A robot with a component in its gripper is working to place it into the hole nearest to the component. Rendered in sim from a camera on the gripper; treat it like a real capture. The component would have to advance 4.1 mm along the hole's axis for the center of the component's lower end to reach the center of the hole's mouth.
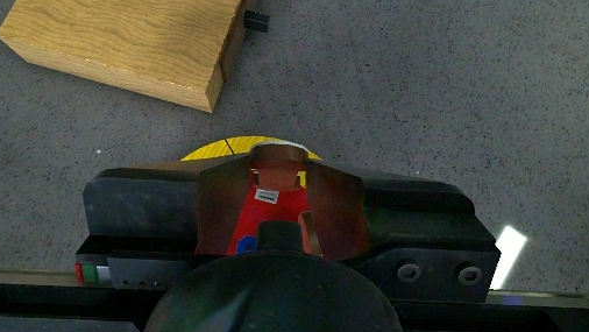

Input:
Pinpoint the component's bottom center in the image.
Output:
(275, 190)
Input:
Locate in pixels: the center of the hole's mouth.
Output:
(266, 195)
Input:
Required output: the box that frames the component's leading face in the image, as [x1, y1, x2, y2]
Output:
[269, 188, 282, 191]
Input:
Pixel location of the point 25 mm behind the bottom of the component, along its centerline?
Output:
(276, 181)
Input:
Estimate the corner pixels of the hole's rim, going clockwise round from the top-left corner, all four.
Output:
(259, 188), (276, 193), (274, 202), (256, 197)
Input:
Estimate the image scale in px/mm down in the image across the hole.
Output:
1.6
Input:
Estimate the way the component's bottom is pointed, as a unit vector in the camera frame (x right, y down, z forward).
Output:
[-0.03, 0.29, 0.96]
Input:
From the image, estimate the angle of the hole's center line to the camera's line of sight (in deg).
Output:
10
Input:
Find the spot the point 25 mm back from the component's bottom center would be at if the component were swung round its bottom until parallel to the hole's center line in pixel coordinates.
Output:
(277, 181)
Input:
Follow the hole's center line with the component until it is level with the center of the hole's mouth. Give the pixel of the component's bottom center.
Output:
(275, 191)
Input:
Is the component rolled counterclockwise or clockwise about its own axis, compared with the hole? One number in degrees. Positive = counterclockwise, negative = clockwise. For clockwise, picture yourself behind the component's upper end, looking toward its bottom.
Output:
12
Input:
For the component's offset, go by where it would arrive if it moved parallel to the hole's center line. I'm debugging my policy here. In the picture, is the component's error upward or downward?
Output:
Upward
